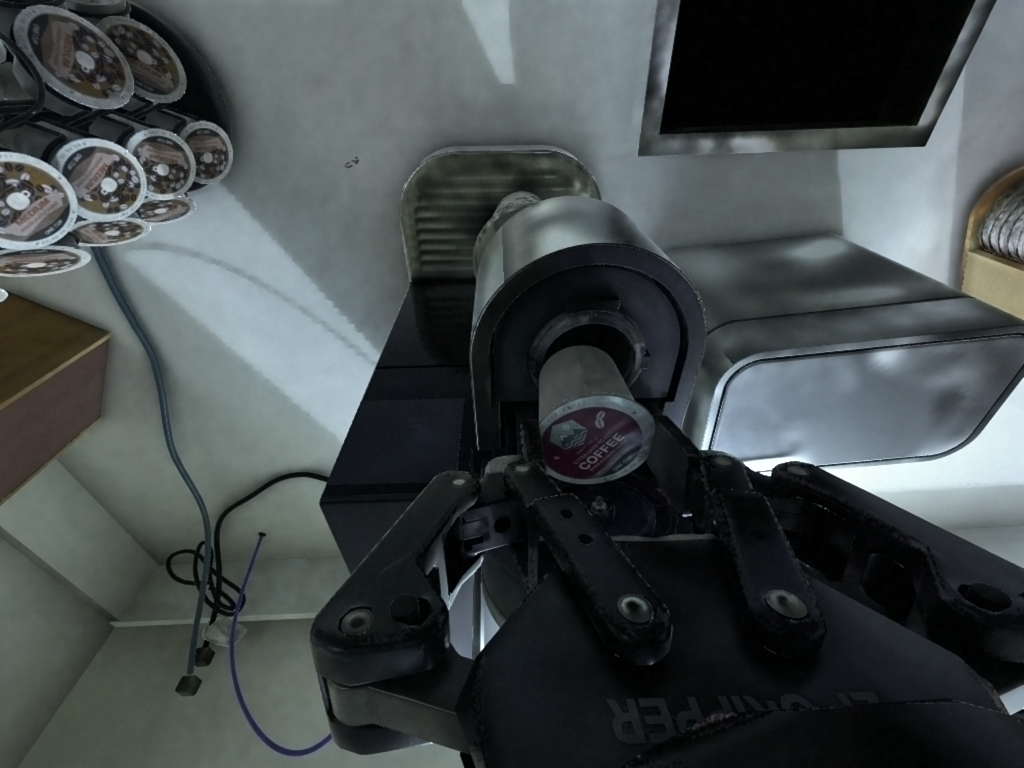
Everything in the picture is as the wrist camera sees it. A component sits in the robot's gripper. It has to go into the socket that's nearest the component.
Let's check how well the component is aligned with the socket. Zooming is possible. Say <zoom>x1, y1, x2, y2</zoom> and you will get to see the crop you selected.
<zoom>440, 250, 670, 480</zoom>
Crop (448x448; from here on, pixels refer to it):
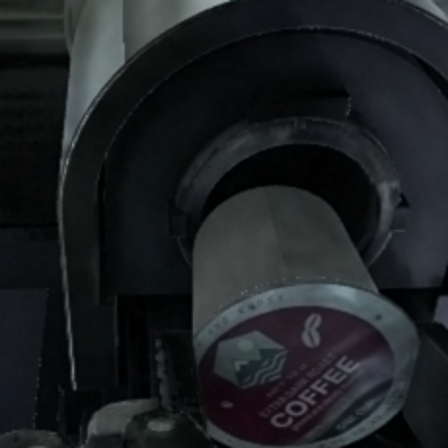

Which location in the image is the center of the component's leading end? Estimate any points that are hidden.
(268, 247)

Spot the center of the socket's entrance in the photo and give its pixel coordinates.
(289, 224)

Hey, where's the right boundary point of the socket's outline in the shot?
(379, 197)

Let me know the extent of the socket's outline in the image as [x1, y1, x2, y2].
[201, 144, 379, 293]

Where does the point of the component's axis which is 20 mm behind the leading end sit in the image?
(280, 299)

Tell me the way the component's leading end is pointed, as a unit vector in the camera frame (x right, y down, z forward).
[-0.02, -0.61, 0.79]

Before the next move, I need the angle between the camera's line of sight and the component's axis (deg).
38°

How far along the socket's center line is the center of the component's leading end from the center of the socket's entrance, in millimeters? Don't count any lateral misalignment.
7.6 mm

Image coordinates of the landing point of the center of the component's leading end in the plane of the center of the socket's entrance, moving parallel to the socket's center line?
(263, 230)

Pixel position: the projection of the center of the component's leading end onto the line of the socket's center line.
(295, 241)

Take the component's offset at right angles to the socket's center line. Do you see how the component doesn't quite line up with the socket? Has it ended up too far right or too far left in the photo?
It's ended up too far left.

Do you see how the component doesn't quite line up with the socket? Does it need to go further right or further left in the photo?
It needs to go further right.

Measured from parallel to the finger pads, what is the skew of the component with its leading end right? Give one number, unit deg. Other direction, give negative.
0

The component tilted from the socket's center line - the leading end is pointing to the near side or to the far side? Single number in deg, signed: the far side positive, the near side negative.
-1

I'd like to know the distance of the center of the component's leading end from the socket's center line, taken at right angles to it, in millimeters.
6.8 mm
